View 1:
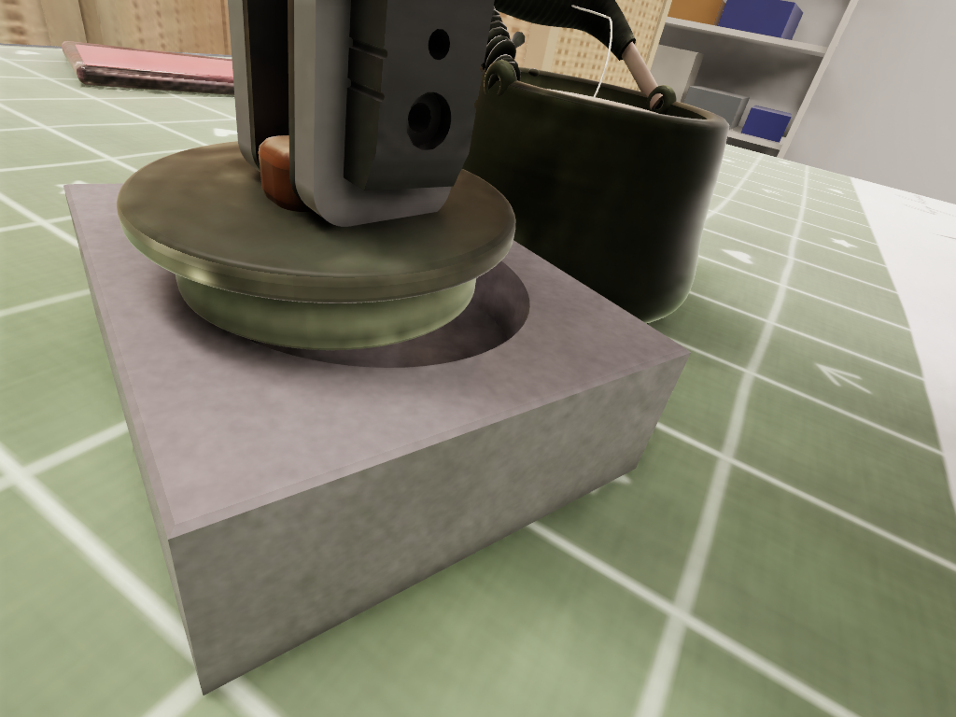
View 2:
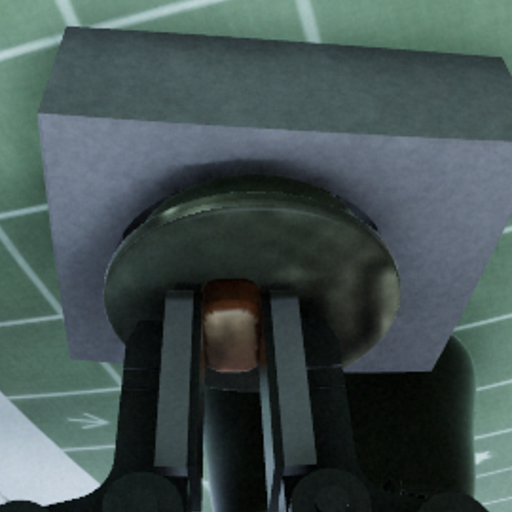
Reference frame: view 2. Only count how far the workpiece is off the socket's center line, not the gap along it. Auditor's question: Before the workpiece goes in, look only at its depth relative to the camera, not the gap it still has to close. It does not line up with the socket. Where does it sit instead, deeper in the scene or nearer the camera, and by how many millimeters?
Nearer the camera, 7 mm

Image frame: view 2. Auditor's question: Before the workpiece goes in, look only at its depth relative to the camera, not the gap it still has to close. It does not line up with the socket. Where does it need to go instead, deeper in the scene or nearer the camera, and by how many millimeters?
Deeper in the scene, 7 mm

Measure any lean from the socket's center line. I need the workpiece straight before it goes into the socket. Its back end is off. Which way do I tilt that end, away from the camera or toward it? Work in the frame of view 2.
Away from the camera.

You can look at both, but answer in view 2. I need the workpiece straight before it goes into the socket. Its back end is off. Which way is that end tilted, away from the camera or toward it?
Toward the camera.

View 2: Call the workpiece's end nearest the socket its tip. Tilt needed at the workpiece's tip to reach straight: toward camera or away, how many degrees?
Toward, 3°
